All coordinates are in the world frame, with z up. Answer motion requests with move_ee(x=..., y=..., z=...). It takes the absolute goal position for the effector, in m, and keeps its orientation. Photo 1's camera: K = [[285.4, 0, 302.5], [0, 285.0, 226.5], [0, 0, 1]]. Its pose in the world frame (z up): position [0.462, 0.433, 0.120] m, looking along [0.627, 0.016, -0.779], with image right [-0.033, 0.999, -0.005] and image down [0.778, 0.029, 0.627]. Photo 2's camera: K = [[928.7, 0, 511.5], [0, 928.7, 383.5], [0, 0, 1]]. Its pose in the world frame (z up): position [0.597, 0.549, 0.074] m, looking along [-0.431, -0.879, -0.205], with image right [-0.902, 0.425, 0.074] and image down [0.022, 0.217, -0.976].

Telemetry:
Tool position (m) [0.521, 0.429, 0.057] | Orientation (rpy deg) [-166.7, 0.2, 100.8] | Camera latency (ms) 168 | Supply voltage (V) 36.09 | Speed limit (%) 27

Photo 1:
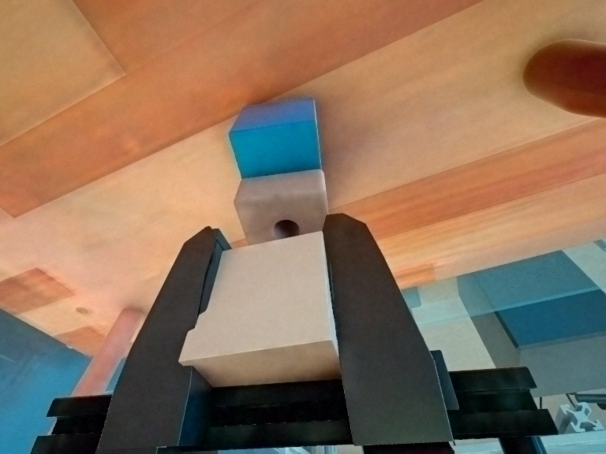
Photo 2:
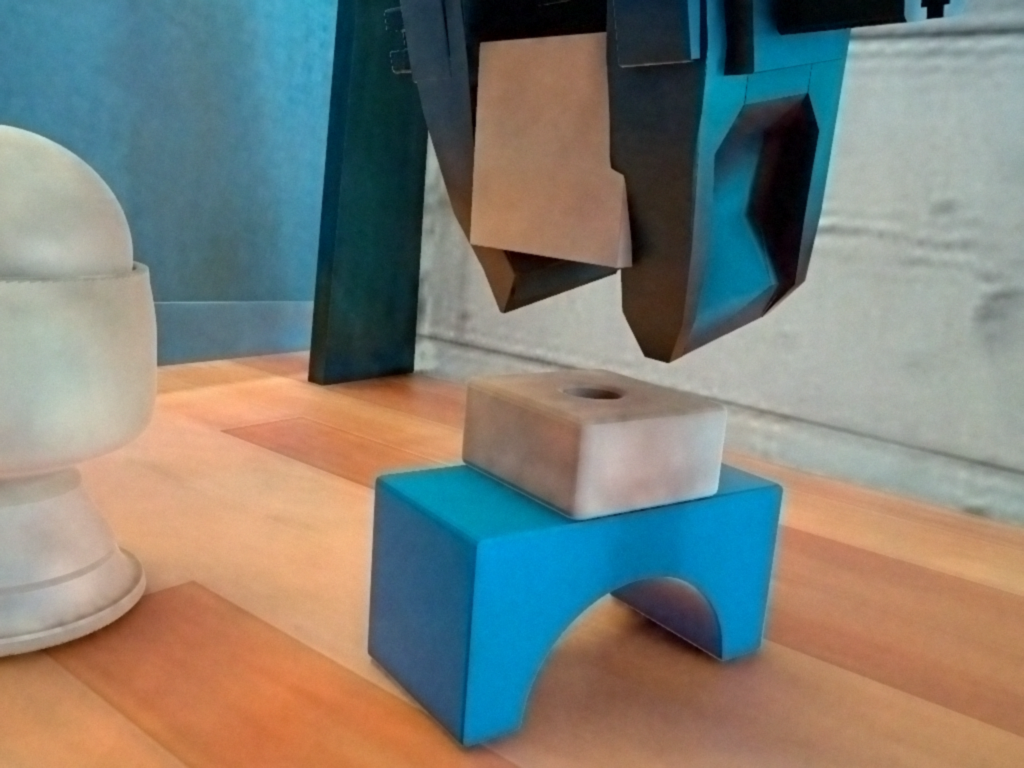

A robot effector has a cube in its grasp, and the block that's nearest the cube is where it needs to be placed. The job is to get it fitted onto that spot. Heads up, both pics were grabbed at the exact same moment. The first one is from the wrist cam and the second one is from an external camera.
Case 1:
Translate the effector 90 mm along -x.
move_ee(x=0.431, y=0.429, z=0.057)
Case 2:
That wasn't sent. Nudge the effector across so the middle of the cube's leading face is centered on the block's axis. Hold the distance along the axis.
move_ee(x=0.521, y=0.429, z=0.057)
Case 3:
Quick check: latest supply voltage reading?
36.09 V
